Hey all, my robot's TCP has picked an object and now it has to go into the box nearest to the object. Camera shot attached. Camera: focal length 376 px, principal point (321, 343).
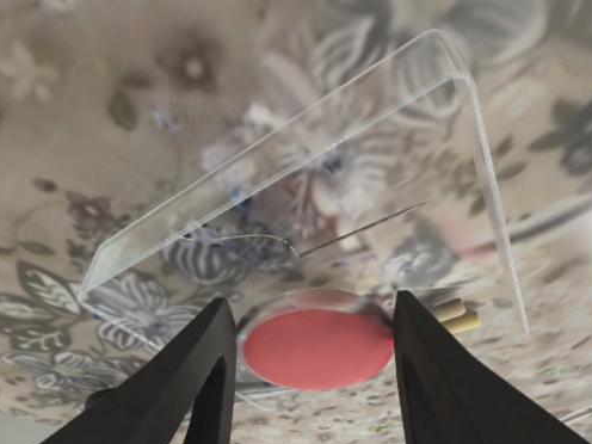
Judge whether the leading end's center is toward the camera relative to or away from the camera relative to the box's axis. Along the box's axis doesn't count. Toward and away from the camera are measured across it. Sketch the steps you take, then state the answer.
Leading end at (315, 339), box at (319, 319)
Gap along the axis ≈ 2.1 mm
Pushed straight in, it lands at (315, 334)
Its miss has a component of 14.7 px away from the camera
Scale that way ≈ 2.03 px/mm
Offset = 14.7 / 2.03 = 7.2 mm
Answer: away

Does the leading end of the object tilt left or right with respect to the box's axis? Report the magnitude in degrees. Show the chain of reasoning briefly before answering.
Leading end at (315, 339)
10 mm back along its center line: (316, 368)
If it were straight, that would be at (315, 368)
The difference has a component of 0.4 px right
At about 3.48 px/mm, that's 0.4 / 3.48 = 0.1 mm
Its back end leans asin(0.1 / 10) = 1° that way, so its leading end points left
Answer: left, 1°

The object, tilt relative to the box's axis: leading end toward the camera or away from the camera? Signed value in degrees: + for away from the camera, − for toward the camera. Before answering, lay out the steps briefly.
If it were straight, the object would be seen about 55° from end-on
It's seen about 55° from end-on
Its back end leans 55 - 55 = 0°
Answer: 0

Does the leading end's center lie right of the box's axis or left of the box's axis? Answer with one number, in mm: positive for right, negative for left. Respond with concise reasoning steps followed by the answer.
Leading end at (315, 339), box at (319, 319)
Gap along the axis ≈ 2.1 mm
Pushed straight in, it lands at (315, 334)
Its miss has a component of 4.2 px left
Scale that way ≈ 3.36 px/mm
Offset = 4.2 / 3.36 = 1.2 mm
Answer: -1.2
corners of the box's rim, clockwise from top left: (74, 299), (465, 69), (527, 336), (266, 410)
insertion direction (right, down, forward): [-0.02, -0.82, 0.57]
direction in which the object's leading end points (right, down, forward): [-0.03, -0.83, 0.56]
